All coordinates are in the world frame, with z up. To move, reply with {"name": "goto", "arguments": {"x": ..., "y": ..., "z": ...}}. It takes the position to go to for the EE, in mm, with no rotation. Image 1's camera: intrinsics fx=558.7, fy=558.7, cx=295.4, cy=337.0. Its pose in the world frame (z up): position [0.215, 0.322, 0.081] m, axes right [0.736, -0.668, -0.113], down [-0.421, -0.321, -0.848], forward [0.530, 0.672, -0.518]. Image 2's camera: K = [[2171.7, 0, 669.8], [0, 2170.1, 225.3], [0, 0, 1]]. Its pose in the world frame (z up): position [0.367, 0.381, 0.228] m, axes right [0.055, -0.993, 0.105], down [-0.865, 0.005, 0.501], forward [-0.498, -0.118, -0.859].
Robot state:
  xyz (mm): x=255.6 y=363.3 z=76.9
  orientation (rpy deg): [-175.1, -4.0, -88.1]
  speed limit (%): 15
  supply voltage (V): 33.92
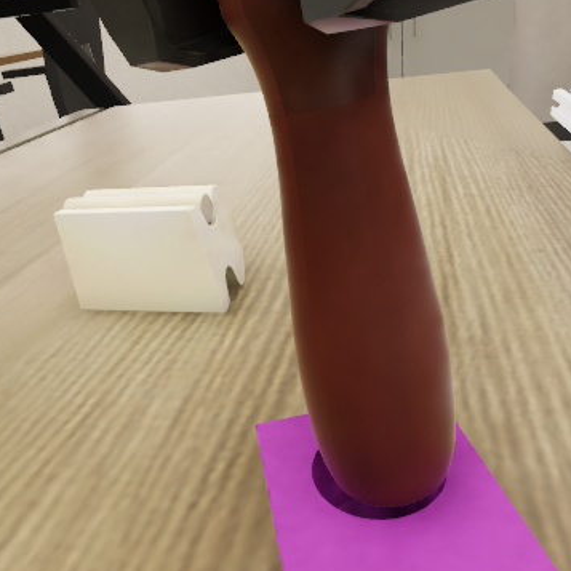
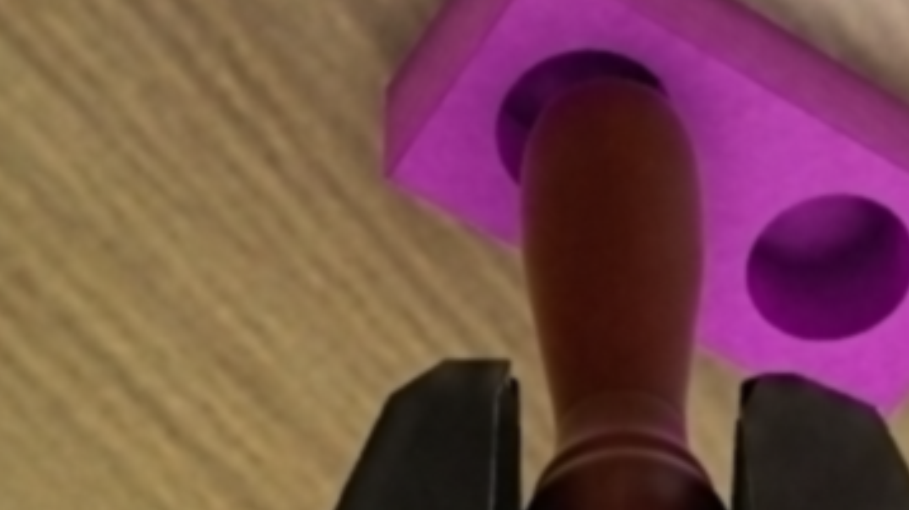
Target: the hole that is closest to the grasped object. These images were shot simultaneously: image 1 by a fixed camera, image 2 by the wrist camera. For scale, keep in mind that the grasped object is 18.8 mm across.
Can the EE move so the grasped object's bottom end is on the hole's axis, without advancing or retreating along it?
{"name": "goto", "arguments": {"x": 255.5, "y": 365.6, "z": 76.9}}
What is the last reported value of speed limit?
15%
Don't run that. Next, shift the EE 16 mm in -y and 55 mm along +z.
{"name": "goto", "arguments": {"x": 255.6, "y": 347.3, "z": 131.9}}
